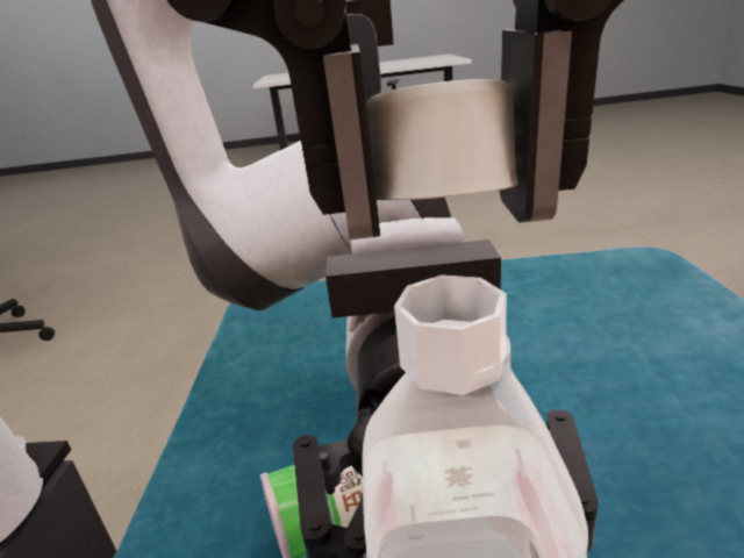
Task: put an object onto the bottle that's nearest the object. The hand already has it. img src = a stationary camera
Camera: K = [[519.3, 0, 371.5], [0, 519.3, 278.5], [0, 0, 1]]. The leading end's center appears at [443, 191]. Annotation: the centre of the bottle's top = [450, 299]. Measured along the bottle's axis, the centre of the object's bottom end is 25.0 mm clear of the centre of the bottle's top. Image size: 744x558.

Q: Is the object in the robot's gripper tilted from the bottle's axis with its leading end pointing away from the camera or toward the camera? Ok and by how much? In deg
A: Toward, 13°
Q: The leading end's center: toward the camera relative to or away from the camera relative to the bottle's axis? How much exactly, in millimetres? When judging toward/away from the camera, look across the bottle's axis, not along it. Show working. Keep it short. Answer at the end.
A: Leading end at [443, 191], bottle at [450, 299]
Gap along the axis ≈ 25.0 mm
Pushed straight on, it lands at [447, 289]
Its miss has a component of 9.9 px away from the camera
Scale that way ≈ 2.0 px/mm
Offset = 9.9 / 2.0 = 5.0 mm
Answer: Away, 5.0 mm
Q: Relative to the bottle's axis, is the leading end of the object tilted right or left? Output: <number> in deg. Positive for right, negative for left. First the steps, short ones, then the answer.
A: Leading end at [443, 191]
20 mm back along its center line: [436, 97]
If it were straight, that would be at [439, 97]
The difference has a component of 2.7 px left
At about 4.8 px/mm, that's 2.7 / 4.8 = 0.6 mm
Its top leans asin(0.6 / 20) = 2° that way, so its leading end points right
Answer: 2
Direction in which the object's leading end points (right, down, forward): [0.10, 0.97, 0.23]
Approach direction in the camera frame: [0.10, 0.89, 0.45]
